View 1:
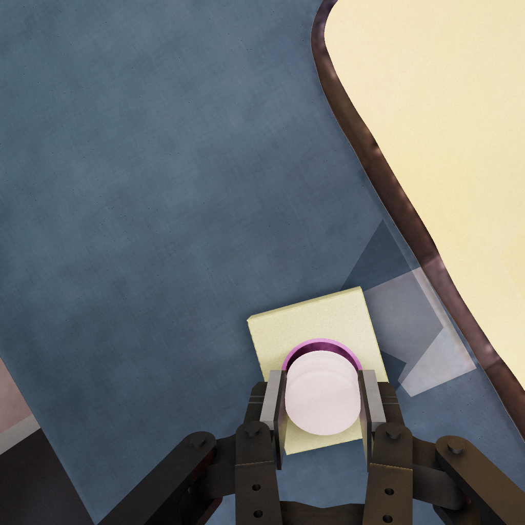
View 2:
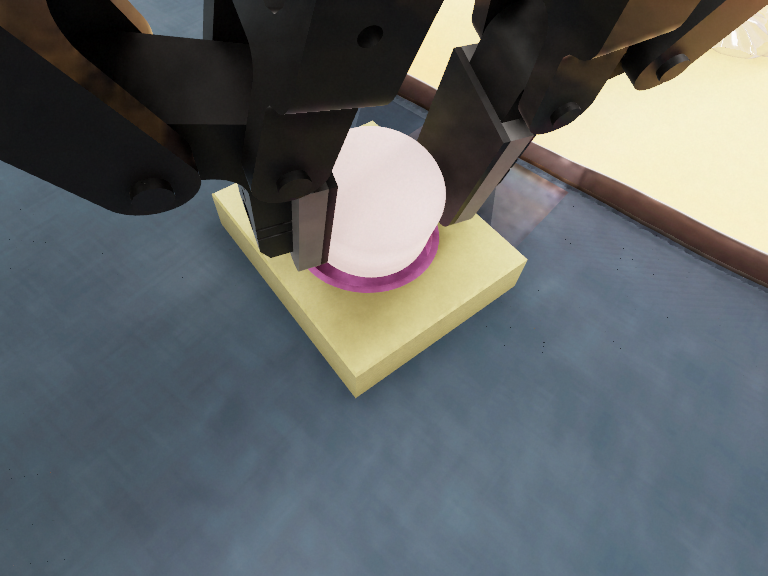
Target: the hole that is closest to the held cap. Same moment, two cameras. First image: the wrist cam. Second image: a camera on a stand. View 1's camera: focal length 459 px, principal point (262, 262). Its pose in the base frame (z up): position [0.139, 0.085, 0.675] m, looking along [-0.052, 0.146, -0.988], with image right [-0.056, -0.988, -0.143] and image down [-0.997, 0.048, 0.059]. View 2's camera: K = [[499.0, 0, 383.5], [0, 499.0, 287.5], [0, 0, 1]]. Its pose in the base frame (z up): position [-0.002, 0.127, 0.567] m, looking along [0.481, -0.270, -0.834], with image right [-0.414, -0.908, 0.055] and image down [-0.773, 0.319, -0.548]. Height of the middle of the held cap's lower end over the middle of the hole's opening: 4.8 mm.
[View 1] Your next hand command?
Tilt the held cap's back end 16° toward the viewer, pivoting on its leading end. Then push it straight in.
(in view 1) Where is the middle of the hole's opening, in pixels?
(321, 379)
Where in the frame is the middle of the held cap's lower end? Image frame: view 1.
(322, 381)
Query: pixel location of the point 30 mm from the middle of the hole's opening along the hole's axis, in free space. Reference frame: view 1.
(320, 402)
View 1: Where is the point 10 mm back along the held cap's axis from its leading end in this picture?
(322, 395)
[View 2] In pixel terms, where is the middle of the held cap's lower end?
(367, 218)
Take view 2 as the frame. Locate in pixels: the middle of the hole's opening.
(366, 231)
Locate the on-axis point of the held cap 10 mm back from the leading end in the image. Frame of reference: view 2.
(373, 199)
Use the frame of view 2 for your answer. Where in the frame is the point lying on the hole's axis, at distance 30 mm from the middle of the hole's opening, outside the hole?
(370, 139)
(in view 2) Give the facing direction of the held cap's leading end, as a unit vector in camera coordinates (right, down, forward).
[-0.17, 0.32, 0.93]
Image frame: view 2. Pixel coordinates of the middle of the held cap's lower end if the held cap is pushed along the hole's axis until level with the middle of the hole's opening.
(367, 230)
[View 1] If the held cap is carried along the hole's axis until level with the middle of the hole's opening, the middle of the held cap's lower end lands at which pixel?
(322, 378)
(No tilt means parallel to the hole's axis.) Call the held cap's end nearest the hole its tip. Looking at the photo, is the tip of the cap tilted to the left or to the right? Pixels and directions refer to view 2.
To the left.
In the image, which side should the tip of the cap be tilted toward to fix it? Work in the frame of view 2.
Right
